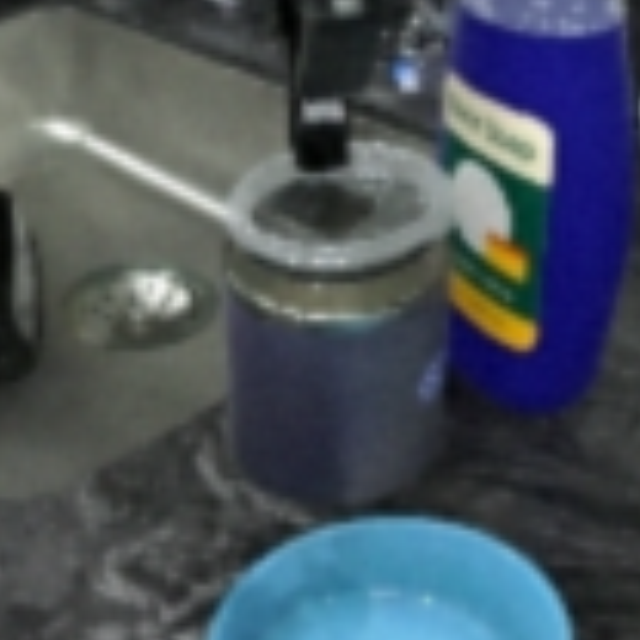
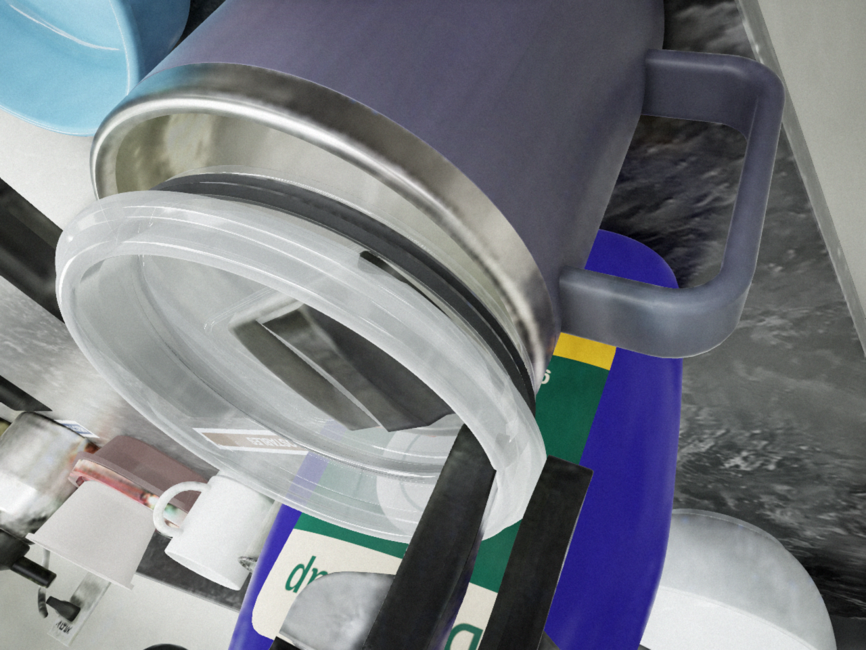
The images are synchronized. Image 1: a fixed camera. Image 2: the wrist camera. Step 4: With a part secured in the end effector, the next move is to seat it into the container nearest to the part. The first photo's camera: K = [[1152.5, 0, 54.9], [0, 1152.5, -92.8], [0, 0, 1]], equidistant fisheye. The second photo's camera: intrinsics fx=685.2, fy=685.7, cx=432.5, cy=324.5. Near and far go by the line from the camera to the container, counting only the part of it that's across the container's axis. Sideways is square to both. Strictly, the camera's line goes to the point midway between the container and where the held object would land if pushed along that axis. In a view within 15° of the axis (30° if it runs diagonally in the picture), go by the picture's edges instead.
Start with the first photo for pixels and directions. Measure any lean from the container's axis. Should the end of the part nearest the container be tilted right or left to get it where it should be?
left
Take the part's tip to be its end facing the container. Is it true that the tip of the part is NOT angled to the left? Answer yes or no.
yes
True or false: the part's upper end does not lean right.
true
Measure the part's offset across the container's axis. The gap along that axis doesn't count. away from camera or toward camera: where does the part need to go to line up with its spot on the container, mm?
toward camera, 6.6 mm
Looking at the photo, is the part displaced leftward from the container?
No
